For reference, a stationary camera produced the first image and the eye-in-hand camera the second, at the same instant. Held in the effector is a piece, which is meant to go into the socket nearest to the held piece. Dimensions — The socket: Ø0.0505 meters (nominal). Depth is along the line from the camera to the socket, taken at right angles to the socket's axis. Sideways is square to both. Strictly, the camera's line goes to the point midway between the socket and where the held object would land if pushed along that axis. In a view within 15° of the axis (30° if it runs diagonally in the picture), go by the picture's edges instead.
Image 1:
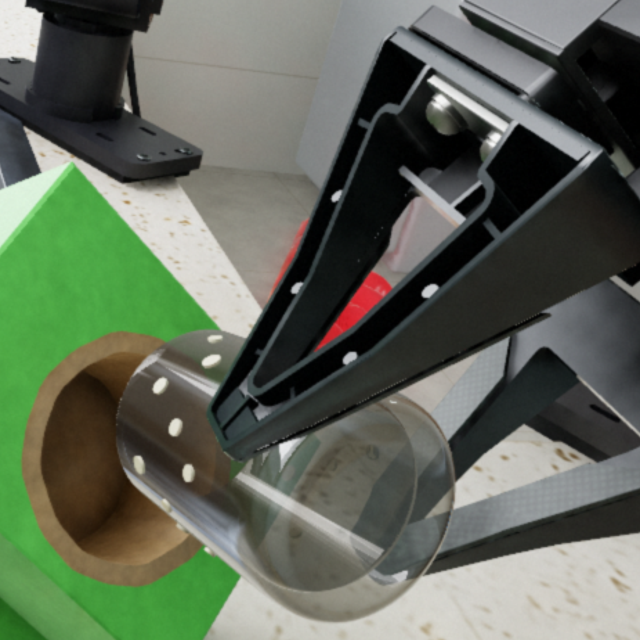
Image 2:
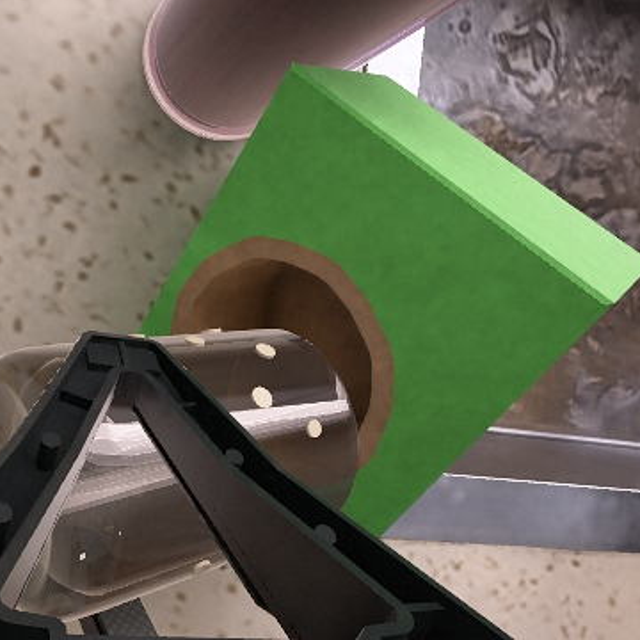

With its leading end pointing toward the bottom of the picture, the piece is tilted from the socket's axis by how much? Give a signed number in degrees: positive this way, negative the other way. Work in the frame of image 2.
13
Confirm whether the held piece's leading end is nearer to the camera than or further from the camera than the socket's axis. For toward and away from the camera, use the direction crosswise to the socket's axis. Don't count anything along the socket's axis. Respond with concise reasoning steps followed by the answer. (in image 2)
Image 2: leading end at (286, 427), socket at (270, 365)
Image 1: leading end at (194, 417), socket at (132, 457)
Let g be the gap along the axis, d the offset away from image 2's camera, and s the offset downward in image 2
s ≈ 13.7 mm
In image 2 it looks 2.6 mm out along the axis: 0.58 g + 0.82 d - 0.05 s = 2.6
In image 1 it looks -10.0 mm across the axis (down is positive): 0.85 d - 0.52 s = -10.0
Solving: g = 10.4 mm, d = -3.4 mm
So: Nearer
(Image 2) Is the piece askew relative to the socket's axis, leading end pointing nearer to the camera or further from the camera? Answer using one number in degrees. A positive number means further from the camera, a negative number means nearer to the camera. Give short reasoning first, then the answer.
Leading end at (286, 427)
30 mm back along its center line: (170, 452)
If it were straight, that would be at (204, 477)
The difference has a component of 24.5 px further from the camera
At about 3.82 px/mm, that's 24.5 / 3.82 = 6.4 mm
Its tail end leans asin(6.4 / 30) = 12° that way, so its leading end points nearer to the camera
So: -12
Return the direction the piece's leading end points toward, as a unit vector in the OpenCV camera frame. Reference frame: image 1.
[-0.41, -0.21, 0.89]
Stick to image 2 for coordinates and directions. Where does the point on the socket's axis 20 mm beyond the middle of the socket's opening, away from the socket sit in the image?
(220, 388)
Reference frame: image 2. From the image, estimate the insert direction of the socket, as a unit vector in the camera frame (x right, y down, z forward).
[0.62, -0.16, 0.76]
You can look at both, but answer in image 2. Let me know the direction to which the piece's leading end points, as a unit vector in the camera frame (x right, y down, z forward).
[0.83, -0.06, 0.55]
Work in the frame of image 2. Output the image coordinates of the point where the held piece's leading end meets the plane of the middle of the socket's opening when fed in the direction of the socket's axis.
(309, 413)
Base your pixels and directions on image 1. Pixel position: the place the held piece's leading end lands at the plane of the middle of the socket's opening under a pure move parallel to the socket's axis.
(167, 417)
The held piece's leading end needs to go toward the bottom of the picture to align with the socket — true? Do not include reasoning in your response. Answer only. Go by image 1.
Yes
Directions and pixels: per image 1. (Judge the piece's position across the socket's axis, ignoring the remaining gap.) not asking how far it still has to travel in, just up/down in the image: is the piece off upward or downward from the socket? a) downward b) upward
b
